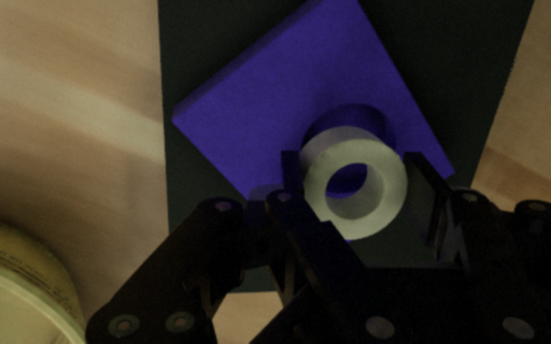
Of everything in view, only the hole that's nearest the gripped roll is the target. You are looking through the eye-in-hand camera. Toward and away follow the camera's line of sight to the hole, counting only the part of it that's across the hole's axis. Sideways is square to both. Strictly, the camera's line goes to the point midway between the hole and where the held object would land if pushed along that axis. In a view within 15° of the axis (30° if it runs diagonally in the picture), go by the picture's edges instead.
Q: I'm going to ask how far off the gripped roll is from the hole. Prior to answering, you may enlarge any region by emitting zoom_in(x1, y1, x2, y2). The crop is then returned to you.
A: zoom_in(220, 80, 470, 330)
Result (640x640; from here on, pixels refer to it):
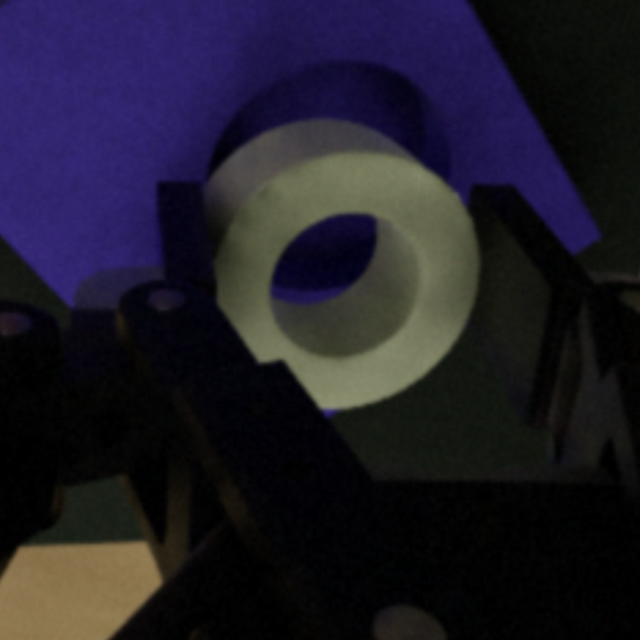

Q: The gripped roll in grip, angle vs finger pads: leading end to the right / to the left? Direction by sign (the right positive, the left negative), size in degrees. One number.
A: -7

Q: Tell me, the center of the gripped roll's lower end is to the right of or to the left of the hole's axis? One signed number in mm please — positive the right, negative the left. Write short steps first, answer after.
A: Leading end at (310, 241), hole at (329, 181)
Gap along the axis ≈ 13.8 mm
Pushed straight in, it lands at (289, 206)
Its miss has a component of 47.2 px to the left
Scale that way ≈ 5.53 px/mm
Offset = 47.2 / 5.53 = 8.5 mm
=> -8.5

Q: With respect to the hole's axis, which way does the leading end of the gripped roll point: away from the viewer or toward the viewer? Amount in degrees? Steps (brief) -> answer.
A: If it were straight, the gripped roll would be seen about 33° from end-on
It's seen about 27° from end-on
Its rear end leans 33 - 27 = 6° toward the viewer, so its leading end points away from the viewer
=> 6° away

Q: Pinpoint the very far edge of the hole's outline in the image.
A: (386, 268)

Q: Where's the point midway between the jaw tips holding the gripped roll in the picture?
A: (327, 235)

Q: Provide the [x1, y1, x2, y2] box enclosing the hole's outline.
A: [206, 59, 450, 290]

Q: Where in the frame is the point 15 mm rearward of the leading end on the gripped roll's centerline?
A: (337, 275)

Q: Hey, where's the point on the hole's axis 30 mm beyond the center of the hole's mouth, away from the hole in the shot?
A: (387, 261)

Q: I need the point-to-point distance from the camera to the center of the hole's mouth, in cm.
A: 19.4 cm

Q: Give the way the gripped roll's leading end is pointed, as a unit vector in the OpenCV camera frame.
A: [-0.13, -0.36, 0.92]
